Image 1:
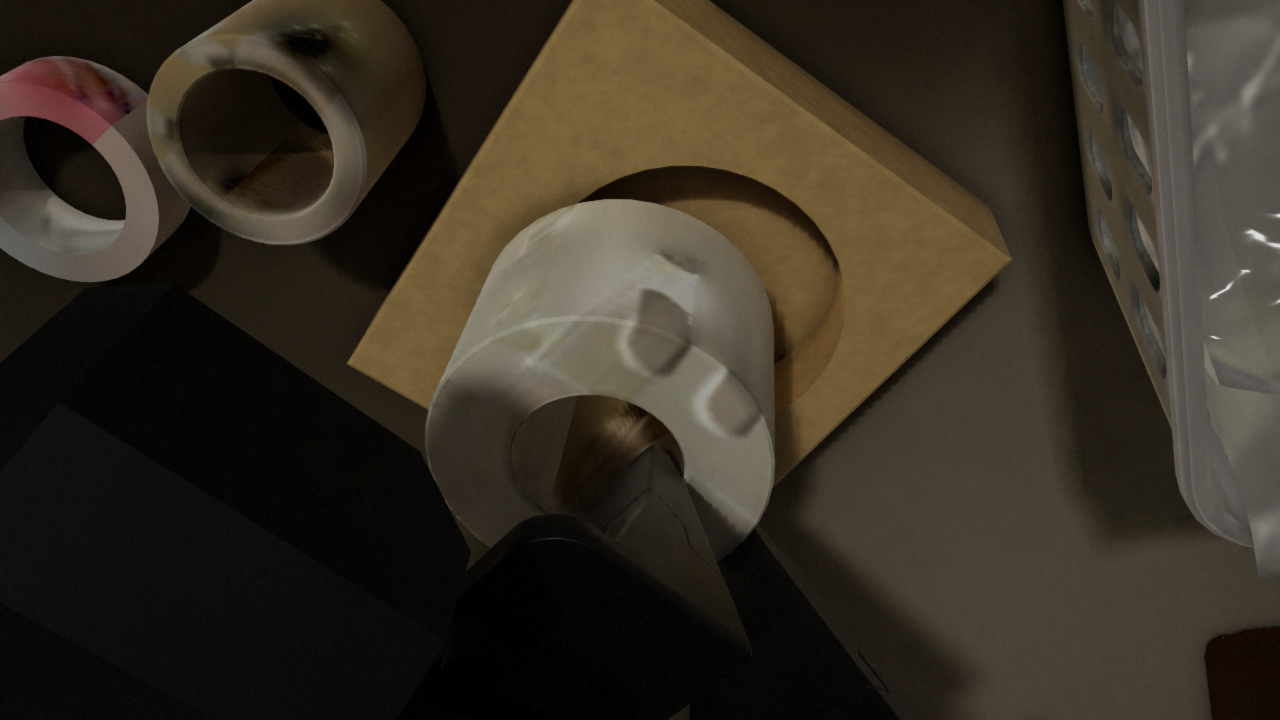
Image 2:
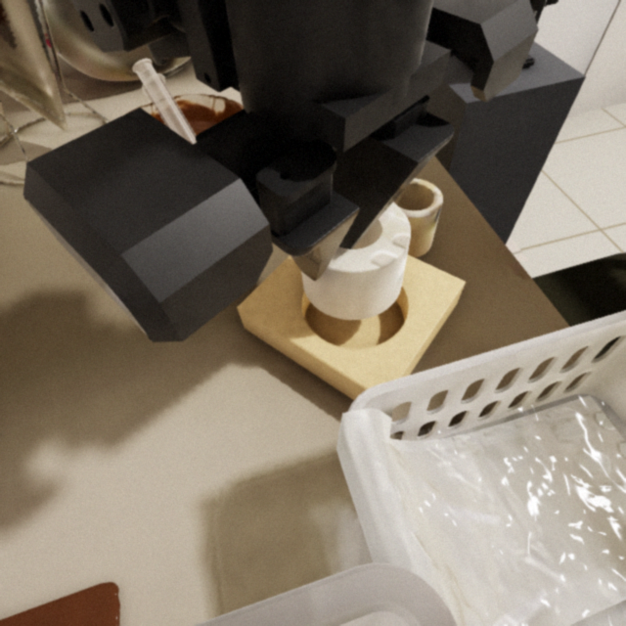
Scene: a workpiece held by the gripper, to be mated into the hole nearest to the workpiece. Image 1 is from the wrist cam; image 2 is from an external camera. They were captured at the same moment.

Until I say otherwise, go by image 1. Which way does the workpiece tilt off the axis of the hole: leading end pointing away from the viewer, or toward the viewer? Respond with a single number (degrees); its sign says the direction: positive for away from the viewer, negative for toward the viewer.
-0.5
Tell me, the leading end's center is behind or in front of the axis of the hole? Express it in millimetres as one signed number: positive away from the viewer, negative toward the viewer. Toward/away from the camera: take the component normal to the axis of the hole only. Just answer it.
3.2
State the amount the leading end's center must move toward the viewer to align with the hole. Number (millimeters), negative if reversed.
3.2
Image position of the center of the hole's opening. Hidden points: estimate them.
[687, 311]
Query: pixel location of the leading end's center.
[625, 333]
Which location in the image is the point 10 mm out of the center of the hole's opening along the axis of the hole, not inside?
[684, 336]
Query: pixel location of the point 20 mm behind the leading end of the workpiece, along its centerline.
[613, 391]
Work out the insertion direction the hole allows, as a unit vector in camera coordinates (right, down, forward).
[0.09, -0.56, 0.82]
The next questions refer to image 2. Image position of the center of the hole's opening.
[354, 302]
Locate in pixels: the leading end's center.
[351, 279]
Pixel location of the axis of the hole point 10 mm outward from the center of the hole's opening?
[355, 292]
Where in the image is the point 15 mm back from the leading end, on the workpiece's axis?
[352, 262]
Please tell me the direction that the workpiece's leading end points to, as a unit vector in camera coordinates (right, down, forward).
[0.07, 0.57, 0.82]
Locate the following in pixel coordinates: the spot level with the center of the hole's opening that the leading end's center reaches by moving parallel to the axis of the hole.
[351, 286]
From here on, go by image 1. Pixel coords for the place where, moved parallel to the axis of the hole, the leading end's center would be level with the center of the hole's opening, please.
[629, 315]
